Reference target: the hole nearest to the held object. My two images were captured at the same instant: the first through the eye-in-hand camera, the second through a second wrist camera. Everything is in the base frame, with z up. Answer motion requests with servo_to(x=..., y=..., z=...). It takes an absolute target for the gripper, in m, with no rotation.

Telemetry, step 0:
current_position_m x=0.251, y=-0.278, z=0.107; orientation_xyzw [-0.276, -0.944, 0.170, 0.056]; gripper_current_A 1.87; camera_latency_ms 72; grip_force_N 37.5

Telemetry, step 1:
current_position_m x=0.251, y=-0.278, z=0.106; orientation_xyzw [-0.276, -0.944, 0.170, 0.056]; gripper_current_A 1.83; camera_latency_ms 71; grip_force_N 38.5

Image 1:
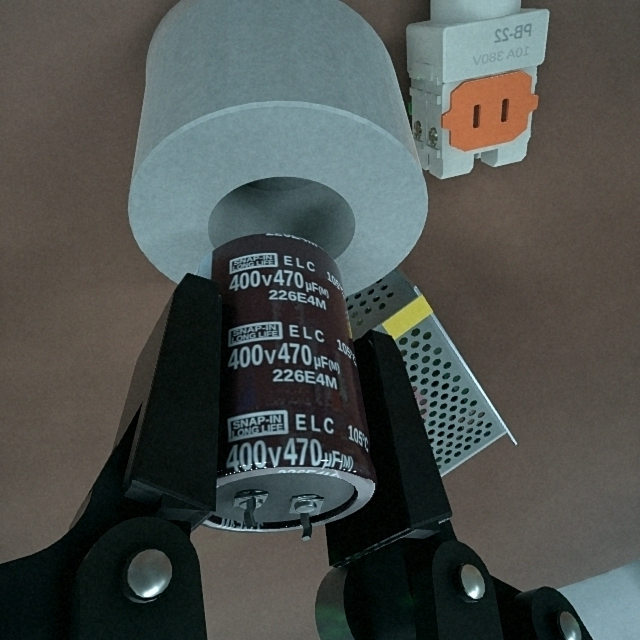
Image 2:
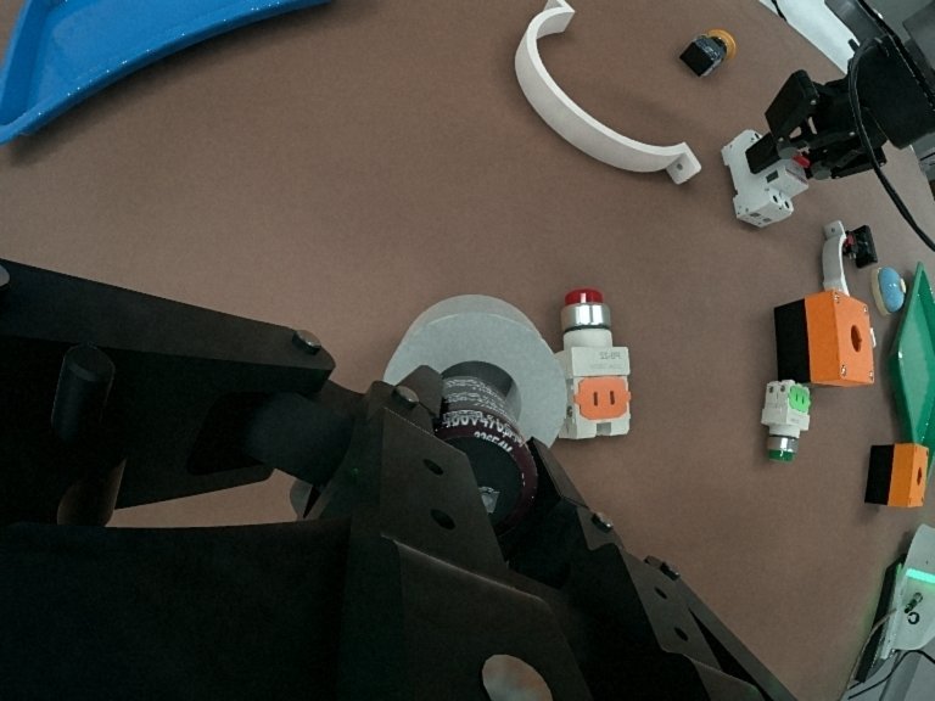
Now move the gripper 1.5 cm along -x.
servo_to(x=0.236, y=-0.278, z=0.106)
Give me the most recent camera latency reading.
71 ms
